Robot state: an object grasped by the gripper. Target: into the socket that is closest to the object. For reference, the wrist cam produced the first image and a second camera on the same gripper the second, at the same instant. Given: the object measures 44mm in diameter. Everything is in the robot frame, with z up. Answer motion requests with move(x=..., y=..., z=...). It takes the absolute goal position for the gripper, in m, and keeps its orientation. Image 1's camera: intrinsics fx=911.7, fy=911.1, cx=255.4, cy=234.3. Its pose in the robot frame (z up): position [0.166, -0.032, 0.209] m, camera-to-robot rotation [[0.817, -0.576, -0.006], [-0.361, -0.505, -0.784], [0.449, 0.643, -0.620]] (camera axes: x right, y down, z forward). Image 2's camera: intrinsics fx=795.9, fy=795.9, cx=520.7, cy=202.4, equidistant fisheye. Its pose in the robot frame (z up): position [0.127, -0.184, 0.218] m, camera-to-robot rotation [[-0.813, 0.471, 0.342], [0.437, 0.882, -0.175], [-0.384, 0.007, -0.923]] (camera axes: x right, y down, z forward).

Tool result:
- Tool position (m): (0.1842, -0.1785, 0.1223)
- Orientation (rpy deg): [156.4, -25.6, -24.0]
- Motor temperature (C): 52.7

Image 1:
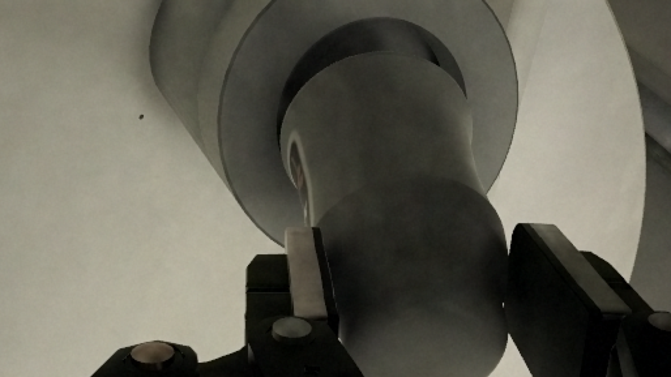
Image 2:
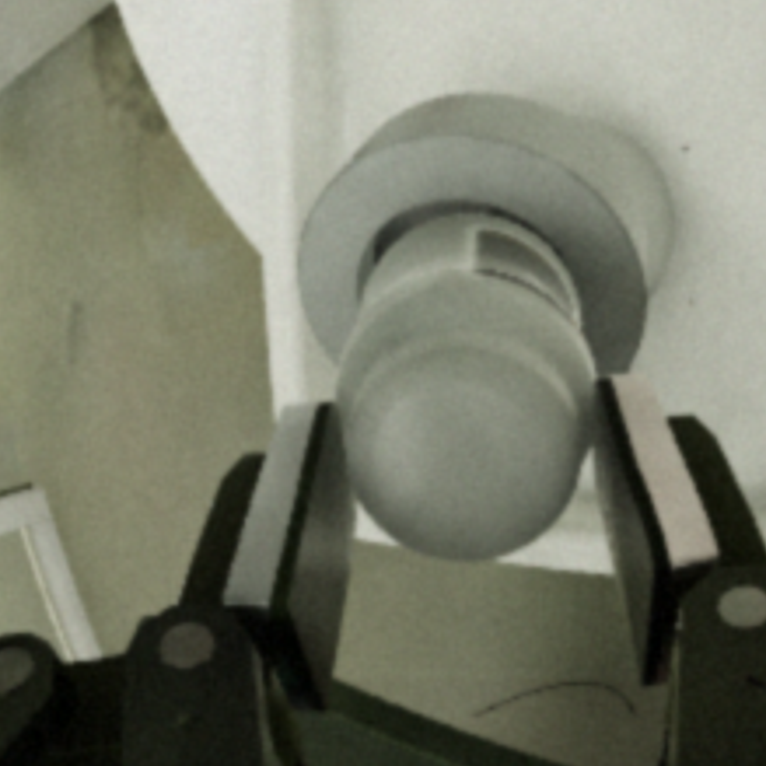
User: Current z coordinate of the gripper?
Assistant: 0.1223 m
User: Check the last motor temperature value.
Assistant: 52.7 C
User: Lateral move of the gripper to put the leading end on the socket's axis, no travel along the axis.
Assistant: move(x=0.1876, y=-0.1789, z=0.1225)
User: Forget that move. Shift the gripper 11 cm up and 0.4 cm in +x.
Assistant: move(x=0.1882, y=-0.1785, z=0.2323)
